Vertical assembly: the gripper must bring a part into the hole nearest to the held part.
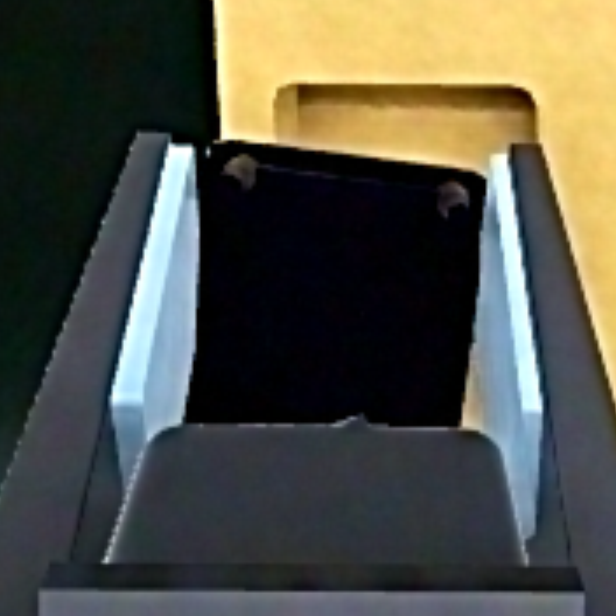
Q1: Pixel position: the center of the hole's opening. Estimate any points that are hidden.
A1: (405, 228)
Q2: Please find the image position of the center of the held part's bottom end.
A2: (329, 311)
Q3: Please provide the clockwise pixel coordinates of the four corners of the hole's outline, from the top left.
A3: (271, 80), (536, 86), (542, 379), (286, 357)
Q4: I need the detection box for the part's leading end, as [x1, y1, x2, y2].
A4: [162, 132, 494, 490]
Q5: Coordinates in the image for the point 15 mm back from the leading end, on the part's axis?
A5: (325, 342)
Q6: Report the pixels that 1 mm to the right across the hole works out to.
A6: 6.1
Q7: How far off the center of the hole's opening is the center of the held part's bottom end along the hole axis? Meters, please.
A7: 0.0261 m
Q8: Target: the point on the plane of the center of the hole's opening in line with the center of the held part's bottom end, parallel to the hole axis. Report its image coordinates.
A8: (382, 244)
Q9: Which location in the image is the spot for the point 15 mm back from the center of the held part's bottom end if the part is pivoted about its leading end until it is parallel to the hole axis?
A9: (291, 361)
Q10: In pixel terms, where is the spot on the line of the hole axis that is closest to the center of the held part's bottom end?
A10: (356, 293)
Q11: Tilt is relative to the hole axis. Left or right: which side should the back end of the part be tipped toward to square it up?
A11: Left
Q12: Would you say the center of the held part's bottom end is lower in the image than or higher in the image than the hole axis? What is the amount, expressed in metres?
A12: Lower, 0.0031 m
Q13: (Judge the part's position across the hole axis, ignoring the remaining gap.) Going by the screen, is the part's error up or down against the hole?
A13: The error is down on the screen.
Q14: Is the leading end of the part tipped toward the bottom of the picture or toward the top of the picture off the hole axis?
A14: Down
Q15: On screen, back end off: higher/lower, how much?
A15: Higher, 10°
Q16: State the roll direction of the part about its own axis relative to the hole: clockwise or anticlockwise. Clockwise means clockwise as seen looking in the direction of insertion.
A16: Clockwise
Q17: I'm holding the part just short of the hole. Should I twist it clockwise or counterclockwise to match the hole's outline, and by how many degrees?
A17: Counterclockwise, 9 degrees.
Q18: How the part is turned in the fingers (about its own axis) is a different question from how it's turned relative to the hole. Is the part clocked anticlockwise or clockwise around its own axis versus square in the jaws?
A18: Clockwise
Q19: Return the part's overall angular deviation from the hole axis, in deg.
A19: 19°
